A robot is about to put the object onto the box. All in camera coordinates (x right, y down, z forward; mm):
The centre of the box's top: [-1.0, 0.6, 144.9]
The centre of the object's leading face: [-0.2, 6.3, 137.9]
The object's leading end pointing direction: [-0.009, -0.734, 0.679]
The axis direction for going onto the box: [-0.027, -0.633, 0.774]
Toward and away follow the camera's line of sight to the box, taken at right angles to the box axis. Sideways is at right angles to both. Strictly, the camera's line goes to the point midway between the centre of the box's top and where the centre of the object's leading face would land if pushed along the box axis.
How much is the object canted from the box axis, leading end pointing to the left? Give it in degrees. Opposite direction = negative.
-1

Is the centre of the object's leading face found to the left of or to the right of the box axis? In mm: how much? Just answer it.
right, 0.5 mm

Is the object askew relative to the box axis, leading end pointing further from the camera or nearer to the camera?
nearer
